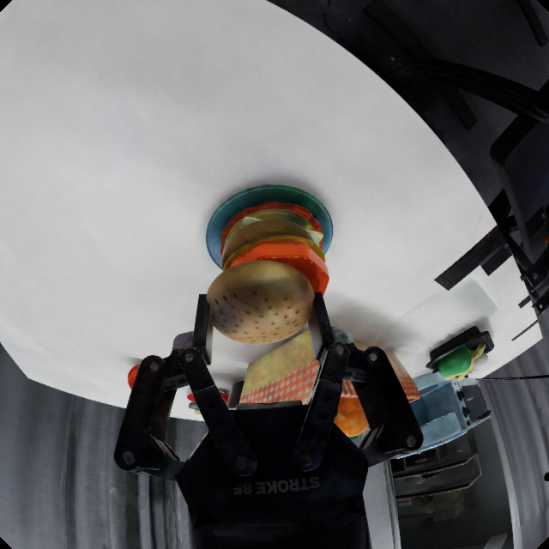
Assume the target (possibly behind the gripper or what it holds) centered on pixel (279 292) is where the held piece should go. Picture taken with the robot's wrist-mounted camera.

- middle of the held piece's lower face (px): (259, 300)
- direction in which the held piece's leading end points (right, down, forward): [-0.09, -0.69, 0.72]
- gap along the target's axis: 3.0 mm
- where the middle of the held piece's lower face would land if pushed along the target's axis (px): (259, 296)
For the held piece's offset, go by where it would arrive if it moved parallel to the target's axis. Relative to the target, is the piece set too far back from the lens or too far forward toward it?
Too far back from the lens, 2.3 mm.
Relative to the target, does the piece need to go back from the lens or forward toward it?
Forward toward the lens, 2.3 mm.
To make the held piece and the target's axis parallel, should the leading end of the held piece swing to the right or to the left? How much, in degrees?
0°
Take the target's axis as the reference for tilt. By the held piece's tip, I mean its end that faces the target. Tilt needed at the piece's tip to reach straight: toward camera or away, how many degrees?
Toward, 4°
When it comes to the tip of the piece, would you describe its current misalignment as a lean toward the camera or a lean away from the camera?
Away
